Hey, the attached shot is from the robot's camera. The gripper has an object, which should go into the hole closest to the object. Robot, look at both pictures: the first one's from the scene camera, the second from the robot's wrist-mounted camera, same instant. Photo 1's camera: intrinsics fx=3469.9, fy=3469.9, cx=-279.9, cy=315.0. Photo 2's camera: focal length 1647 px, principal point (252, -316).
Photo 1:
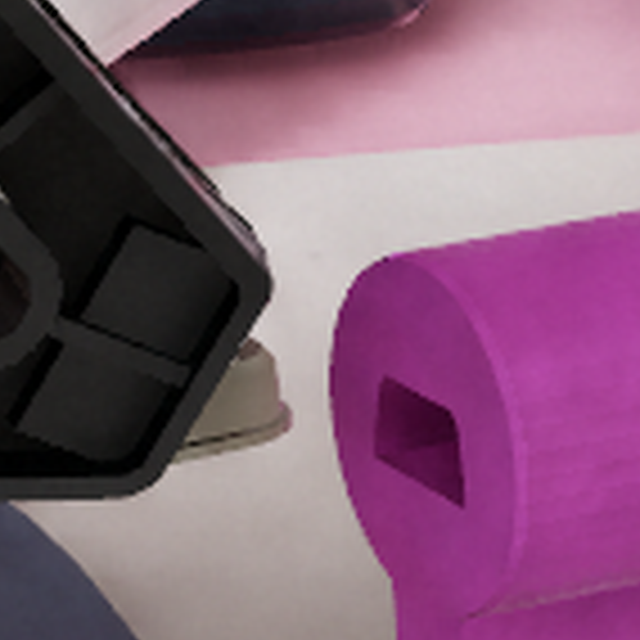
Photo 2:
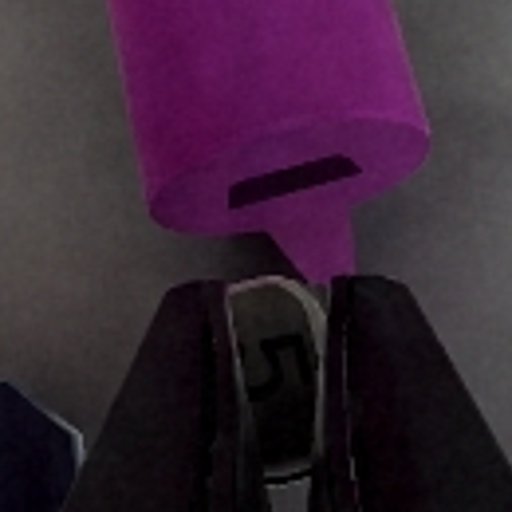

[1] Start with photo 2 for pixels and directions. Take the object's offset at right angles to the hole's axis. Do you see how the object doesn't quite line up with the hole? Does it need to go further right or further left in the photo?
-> It needs to go further right.

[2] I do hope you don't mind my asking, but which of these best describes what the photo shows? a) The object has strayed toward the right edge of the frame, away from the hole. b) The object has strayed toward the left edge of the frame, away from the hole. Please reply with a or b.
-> b

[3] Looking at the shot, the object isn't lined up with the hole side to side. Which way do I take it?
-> Right

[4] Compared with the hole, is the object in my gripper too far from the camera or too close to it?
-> It's too close to the camera.

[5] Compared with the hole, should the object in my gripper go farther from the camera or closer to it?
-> It should go farther from the camera.
